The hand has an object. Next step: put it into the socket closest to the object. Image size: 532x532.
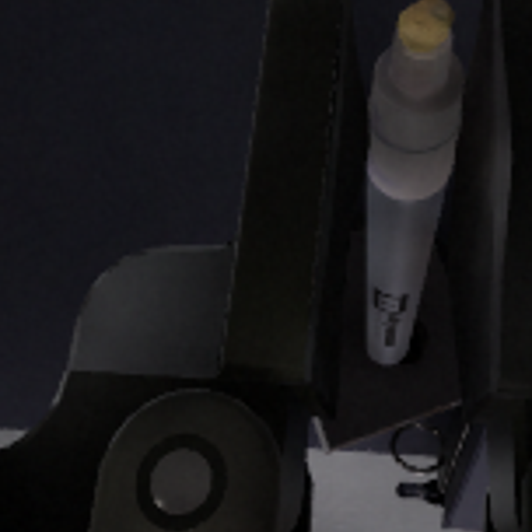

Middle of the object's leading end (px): (387, 344)
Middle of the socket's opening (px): (404, 338)
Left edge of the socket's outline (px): (380, 338)
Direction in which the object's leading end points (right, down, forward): [0.02, 0.41, 0.91]
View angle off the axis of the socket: 13.5 degrees
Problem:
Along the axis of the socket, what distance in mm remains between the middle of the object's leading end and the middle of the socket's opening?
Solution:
Hard to tell when looking along the axis: probably 0 to 4 mm. A look from the side would help.
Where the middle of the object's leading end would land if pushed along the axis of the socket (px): (386, 345)
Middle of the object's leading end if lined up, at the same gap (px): (405, 337)
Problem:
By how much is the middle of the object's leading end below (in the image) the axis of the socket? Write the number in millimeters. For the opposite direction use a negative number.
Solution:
1.8
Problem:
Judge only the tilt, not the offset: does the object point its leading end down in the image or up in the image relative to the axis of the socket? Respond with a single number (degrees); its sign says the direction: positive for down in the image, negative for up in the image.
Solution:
2.2
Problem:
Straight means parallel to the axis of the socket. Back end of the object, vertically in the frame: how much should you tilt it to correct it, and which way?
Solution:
2.2°, down
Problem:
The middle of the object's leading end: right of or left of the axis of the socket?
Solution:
Left
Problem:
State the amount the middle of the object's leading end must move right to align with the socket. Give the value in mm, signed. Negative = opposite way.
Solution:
4.6
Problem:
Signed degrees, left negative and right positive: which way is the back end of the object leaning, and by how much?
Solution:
-4.9°
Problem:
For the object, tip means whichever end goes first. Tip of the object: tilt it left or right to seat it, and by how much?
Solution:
Left by 4.9°
